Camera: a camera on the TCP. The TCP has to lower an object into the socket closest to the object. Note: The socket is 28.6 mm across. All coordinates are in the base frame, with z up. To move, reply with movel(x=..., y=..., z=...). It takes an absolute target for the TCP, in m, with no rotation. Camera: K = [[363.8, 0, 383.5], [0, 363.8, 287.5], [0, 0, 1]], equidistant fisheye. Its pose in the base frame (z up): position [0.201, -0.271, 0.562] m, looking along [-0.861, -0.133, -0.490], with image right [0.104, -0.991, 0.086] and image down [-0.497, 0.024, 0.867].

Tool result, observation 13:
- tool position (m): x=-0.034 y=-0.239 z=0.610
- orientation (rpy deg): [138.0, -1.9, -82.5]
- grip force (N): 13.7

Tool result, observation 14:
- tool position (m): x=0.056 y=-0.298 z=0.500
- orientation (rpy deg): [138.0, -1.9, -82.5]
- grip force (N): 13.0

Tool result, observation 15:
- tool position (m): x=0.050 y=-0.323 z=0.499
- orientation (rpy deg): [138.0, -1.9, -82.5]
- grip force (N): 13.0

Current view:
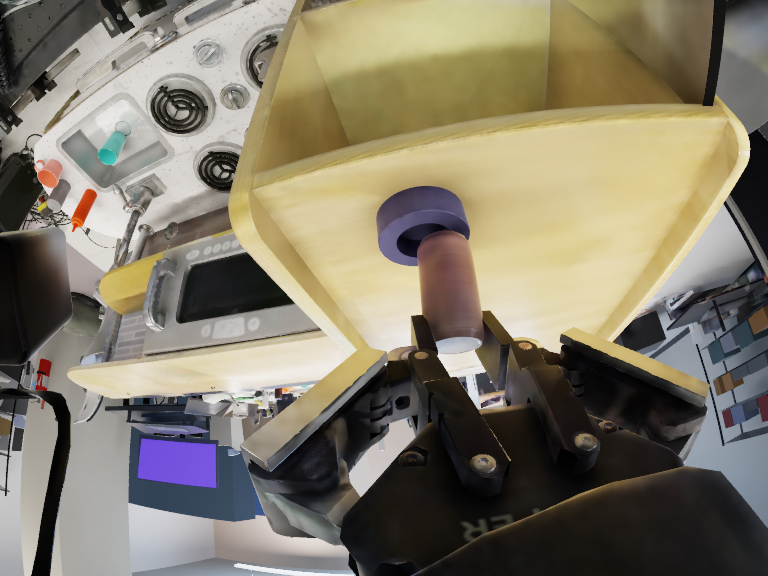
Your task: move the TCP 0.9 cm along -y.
movel(x=0.050, y=-0.332, z=0.499)
